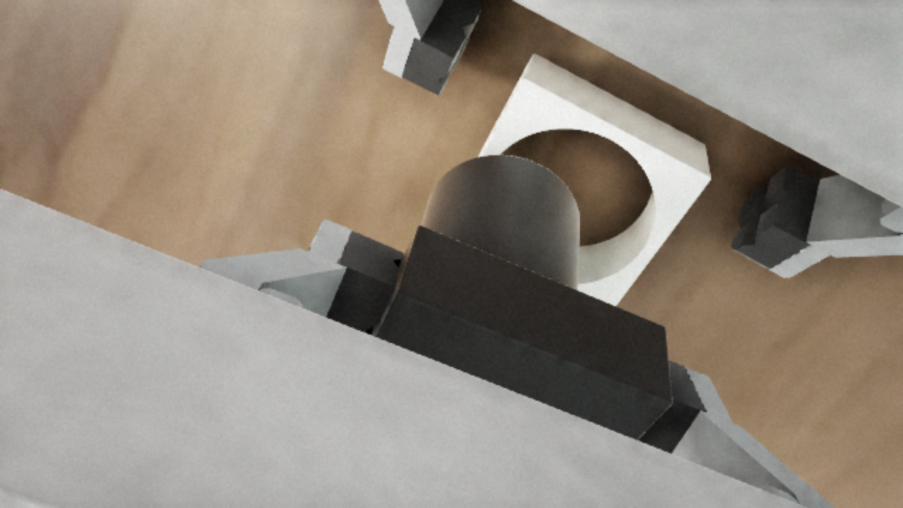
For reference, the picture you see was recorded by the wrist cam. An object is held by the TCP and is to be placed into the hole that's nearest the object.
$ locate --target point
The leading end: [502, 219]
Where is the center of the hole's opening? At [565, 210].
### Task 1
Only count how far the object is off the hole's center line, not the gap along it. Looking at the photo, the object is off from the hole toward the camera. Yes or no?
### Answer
No
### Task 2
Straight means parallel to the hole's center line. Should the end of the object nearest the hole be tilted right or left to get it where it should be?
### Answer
right
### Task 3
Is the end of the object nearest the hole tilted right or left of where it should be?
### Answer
left
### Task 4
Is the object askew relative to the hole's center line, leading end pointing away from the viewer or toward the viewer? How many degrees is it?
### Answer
Toward, 7°
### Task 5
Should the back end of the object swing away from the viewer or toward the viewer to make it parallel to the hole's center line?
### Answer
Toward
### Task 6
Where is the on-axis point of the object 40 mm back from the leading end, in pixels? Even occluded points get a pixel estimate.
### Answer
[483, 339]
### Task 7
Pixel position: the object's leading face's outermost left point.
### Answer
[427, 204]
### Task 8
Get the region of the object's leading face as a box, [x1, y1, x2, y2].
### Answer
[427, 153, 579, 277]
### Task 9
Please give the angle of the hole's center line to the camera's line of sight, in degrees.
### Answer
27°
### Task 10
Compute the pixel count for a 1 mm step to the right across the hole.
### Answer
4.3
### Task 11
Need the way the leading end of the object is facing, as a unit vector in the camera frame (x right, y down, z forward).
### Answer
[0.15, -0.62, 0.77]
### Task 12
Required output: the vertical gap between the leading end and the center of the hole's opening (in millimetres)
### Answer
4.5 mm
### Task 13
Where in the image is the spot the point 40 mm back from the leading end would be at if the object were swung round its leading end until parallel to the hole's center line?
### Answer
[470, 316]
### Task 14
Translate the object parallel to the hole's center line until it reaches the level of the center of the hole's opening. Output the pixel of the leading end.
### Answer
[505, 210]
